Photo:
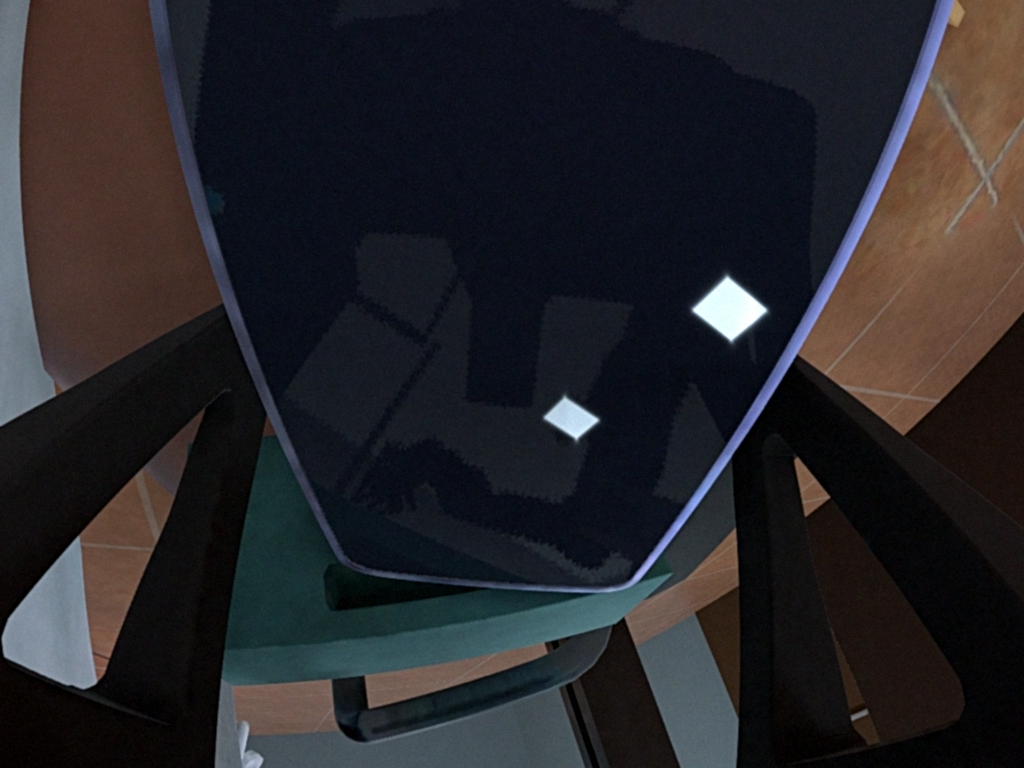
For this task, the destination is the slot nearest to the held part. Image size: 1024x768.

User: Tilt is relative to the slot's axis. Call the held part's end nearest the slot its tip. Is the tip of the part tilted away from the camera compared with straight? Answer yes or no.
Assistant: yes
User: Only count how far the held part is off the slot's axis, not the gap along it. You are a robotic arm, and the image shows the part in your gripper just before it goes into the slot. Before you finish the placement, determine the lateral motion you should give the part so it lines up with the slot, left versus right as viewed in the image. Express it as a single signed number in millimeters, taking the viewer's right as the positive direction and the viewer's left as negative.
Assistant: -5 mm
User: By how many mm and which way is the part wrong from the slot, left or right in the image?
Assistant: 5 mm right
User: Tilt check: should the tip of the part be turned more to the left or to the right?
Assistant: left
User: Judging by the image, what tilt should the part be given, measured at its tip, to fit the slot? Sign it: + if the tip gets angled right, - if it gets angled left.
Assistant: -5°
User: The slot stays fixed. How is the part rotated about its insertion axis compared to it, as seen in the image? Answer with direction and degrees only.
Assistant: clockwise 18 degrees
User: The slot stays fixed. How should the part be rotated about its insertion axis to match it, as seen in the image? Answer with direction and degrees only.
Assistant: counterclockwise 18 degrees
